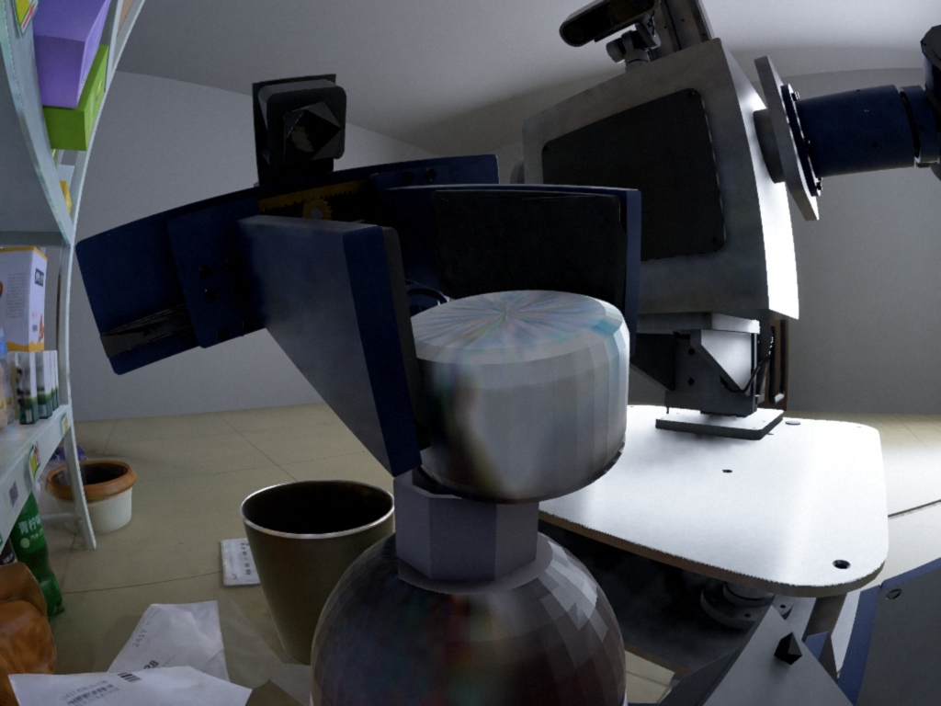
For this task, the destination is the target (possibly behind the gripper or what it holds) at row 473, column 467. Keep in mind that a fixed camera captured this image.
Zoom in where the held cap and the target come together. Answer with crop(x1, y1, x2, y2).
crop(260, 200, 760, 700)
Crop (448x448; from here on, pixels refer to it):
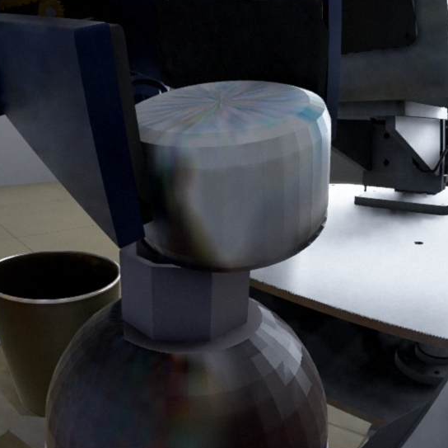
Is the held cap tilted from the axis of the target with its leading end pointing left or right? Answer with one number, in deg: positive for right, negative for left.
+5
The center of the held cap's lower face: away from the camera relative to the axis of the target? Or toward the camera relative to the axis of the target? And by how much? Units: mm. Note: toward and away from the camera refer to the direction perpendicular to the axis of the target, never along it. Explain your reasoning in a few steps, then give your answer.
Leading end at (230, 208), target at (186, 245)
Gap along the axis ≈ 9.8 mm
Pushed straight on, it lands at (229, 264)
Its miss has a component of 18.8 px toward the camera
Scale that way ≈ 1.73 px/mm
Offset = 18.8 / 1.73 = 10.9 mm
Final answer: toward, 10.9 mm
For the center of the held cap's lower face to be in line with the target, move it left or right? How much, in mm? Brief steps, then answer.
Leading end at (230, 208), target at (186, 245)
Gap along the axis ≈ 9.8 mm
Pushed straight on, it lands at (229, 264)
Its miss has a component of 43.4 px right
Scale that way ≈ 5.42 px/mm
Offset = 43.4 / 5.42 = 8.0 mm
Final answer: left, 8.0 mm
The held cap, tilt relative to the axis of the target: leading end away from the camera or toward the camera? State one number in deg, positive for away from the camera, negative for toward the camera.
+20
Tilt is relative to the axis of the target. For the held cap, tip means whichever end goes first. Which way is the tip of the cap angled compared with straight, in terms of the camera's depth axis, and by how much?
Away from the camera, 20°
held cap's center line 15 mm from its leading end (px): (223, 122)
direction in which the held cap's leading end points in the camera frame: [0.12, 0.93, 0.35]
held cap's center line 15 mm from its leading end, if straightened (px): (230, 117)
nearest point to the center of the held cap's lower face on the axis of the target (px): (185, 196)
